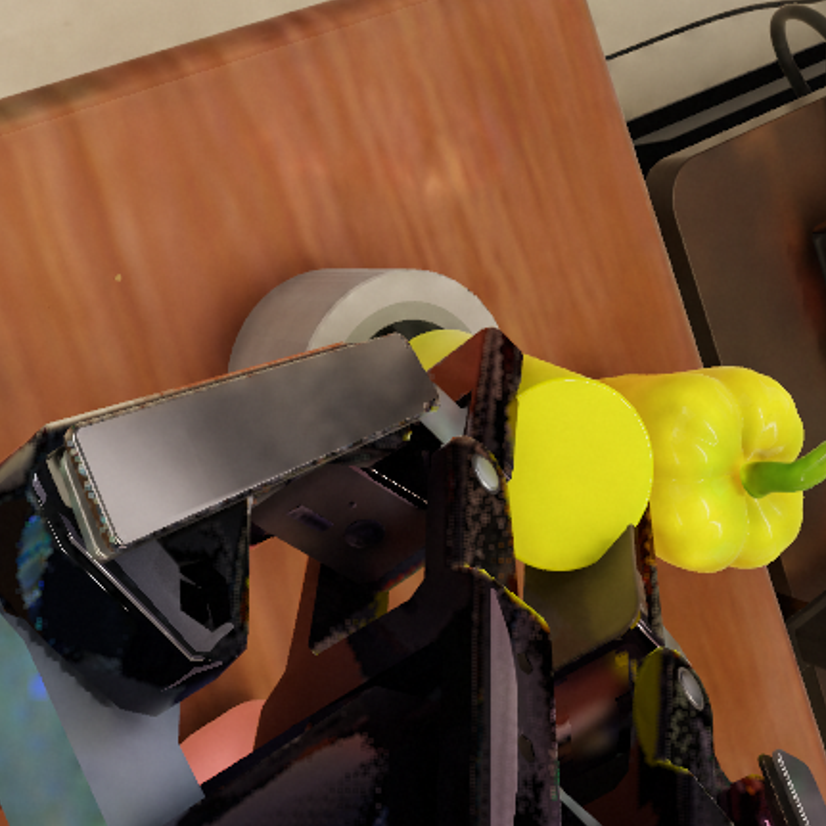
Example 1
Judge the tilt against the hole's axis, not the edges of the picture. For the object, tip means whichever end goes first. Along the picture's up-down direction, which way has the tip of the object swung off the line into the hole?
Upward
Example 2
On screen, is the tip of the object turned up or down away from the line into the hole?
up
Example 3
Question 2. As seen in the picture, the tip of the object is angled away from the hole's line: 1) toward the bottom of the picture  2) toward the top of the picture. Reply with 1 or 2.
2
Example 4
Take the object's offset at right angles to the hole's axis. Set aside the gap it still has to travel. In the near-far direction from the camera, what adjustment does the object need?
Move it nearer the camera.
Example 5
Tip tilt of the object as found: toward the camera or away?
As found, the tip is tilted 11° away from the camera.
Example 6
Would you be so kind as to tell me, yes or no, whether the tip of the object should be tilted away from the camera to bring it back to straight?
No
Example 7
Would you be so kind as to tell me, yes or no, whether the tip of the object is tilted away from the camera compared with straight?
Yes
